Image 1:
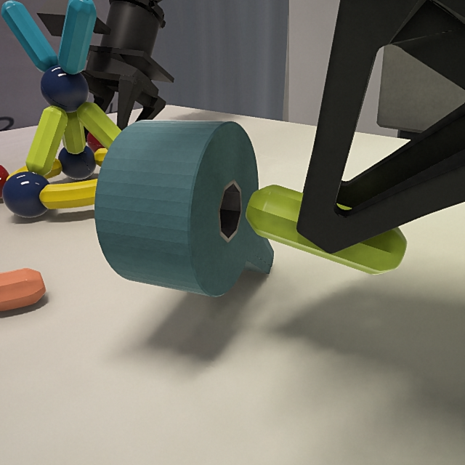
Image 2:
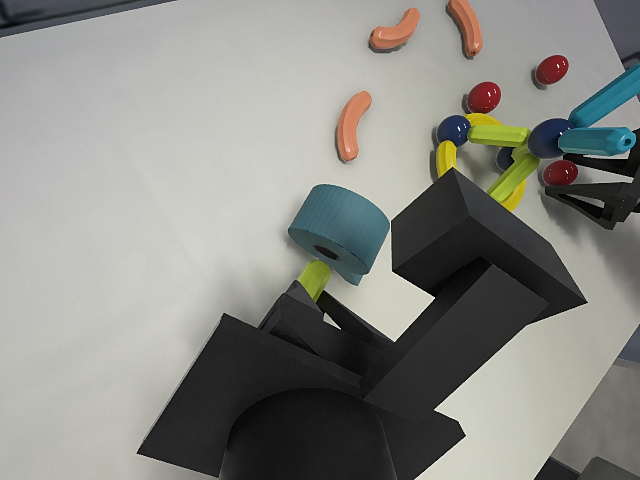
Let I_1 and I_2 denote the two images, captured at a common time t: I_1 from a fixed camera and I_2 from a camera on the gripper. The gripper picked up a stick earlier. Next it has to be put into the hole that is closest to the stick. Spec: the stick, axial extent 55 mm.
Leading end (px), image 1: (250, 204)
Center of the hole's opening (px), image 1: (230, 211)
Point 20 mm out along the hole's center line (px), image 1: (281, 216)
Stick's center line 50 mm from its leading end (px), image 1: (387, 250)
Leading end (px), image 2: (323, 262)
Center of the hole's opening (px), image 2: (327, 252)
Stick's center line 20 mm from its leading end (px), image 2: (308, 287)
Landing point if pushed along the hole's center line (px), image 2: (328, 252)
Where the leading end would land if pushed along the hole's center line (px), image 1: (230, 202)

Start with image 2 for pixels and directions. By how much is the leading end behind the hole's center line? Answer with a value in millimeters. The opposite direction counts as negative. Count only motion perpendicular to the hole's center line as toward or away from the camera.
-3.5

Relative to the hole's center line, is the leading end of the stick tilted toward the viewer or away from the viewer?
Toward

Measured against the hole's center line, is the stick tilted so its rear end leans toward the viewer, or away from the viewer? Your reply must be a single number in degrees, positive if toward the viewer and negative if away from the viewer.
-14

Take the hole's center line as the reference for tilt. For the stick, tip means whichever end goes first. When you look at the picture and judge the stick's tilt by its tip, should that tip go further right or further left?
The tip should go further left.

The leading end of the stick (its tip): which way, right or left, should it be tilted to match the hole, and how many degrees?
Left, 2°
